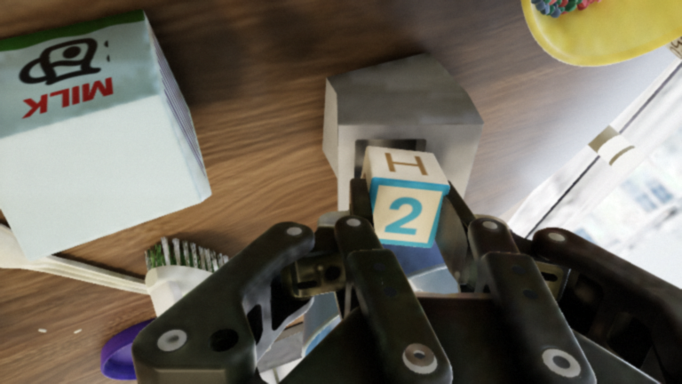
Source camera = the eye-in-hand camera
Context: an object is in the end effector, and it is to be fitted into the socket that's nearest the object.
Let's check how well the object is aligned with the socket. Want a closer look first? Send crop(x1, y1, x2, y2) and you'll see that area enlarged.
crop(290, 110, 470, 290)
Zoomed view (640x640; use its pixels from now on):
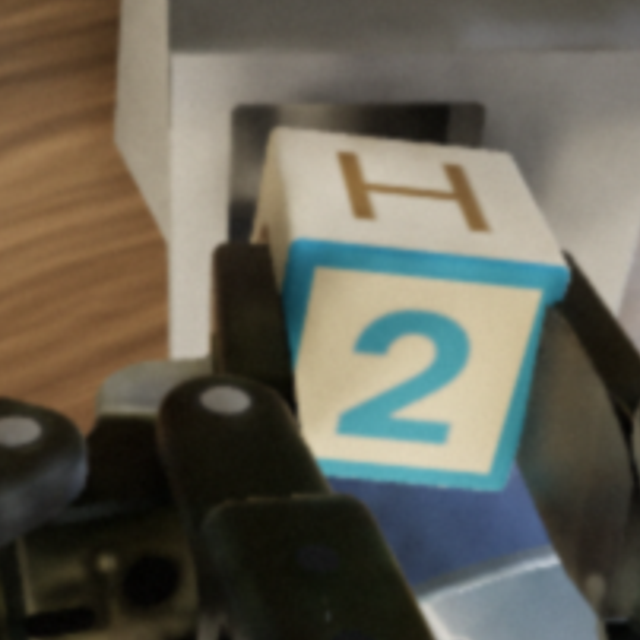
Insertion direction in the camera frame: [-0.02, -0.66, 0.75]
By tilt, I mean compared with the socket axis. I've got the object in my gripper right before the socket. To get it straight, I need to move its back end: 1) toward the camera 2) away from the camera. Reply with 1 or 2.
2
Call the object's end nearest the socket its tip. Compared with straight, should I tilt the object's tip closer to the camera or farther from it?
Closer to the camera.
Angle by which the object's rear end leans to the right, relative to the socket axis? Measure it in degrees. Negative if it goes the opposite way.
2
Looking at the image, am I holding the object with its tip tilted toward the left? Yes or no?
Yes
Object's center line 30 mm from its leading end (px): (404, 373)
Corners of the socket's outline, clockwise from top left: (231, 104), (487, 102), (454, 295), (225, 297)
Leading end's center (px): (368, 244)
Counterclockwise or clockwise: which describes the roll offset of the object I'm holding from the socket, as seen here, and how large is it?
Clockwise, 7°.
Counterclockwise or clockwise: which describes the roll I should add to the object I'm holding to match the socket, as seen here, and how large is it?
Counterclockwise, 7°.
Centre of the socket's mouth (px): (349, 205)
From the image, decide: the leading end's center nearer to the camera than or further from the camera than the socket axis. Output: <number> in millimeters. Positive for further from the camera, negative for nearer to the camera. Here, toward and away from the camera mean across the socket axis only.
-0.4
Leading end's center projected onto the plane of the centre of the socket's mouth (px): (360, 201)
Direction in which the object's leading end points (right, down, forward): [-0.02, -0.50, 0.86]
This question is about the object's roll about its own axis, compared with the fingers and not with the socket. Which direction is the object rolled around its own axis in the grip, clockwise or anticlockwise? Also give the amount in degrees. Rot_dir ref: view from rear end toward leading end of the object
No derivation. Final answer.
Clockwise, 5°
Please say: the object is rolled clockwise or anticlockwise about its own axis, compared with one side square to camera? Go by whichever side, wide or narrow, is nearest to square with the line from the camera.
Clockwise
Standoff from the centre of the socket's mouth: 9.2 mm
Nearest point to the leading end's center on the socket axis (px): (357, 248)
